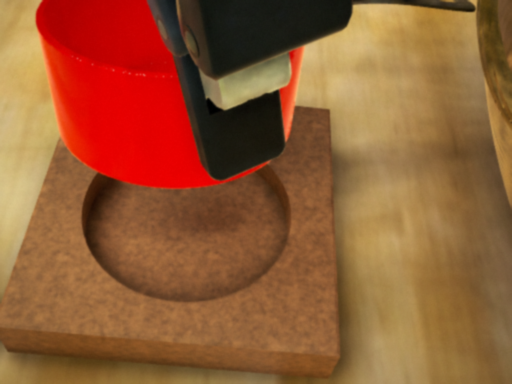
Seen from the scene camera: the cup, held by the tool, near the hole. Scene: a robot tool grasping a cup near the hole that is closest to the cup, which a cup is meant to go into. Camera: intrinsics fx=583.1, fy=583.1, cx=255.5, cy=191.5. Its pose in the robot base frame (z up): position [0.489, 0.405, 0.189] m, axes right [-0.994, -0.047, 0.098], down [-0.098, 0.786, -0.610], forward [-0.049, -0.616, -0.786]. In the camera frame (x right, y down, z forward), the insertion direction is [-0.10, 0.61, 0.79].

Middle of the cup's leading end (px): [177, 119]
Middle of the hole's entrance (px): [188, 208]
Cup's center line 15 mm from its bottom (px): [176, 76]
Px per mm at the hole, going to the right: 2.8
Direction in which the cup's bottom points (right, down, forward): [-0.08, 0.76, 0.64]
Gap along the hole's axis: 37.6 mm
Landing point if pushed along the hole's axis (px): [178, 193]

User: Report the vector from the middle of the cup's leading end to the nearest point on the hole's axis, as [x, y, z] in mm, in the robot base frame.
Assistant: [-4.6, 6.4, 0.0]

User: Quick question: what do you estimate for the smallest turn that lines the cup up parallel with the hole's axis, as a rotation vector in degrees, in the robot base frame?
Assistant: [-12, -2, 0]

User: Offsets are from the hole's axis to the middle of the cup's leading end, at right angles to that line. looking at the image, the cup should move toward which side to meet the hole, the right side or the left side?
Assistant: the right side

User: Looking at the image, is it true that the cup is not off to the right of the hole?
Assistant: Yes

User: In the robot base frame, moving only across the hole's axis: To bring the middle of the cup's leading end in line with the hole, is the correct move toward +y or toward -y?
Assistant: +y

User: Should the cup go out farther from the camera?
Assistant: No

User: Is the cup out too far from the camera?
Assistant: Yes

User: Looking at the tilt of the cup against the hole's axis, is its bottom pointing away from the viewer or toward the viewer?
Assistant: Toward

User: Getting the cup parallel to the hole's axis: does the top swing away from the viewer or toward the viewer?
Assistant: Toward
